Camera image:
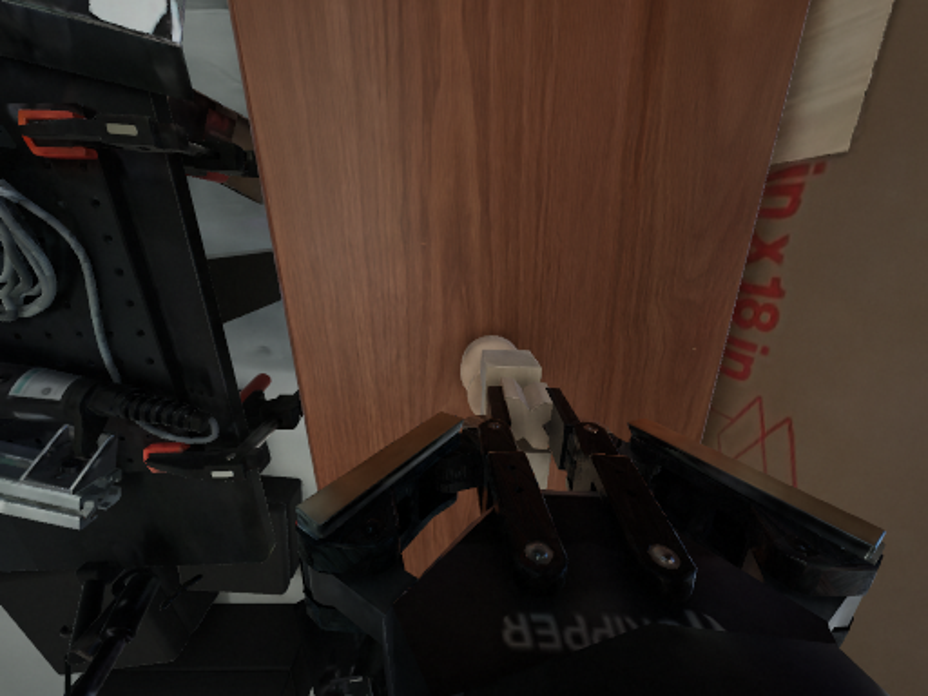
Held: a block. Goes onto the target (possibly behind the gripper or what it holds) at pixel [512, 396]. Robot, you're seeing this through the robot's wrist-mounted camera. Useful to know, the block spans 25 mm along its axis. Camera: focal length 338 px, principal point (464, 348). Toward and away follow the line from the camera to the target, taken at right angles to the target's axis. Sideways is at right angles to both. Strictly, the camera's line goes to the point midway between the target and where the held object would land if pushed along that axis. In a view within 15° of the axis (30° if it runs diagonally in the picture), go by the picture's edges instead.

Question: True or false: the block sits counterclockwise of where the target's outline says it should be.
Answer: False.

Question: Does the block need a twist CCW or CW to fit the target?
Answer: It needs a 6° twist CCW.

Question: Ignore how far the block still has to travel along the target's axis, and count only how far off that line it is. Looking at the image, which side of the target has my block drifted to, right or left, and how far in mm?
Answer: Right, 2.8 mm

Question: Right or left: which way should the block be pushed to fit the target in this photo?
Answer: It should be pushed to the left.

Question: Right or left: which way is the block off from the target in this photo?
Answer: It's off to the right.
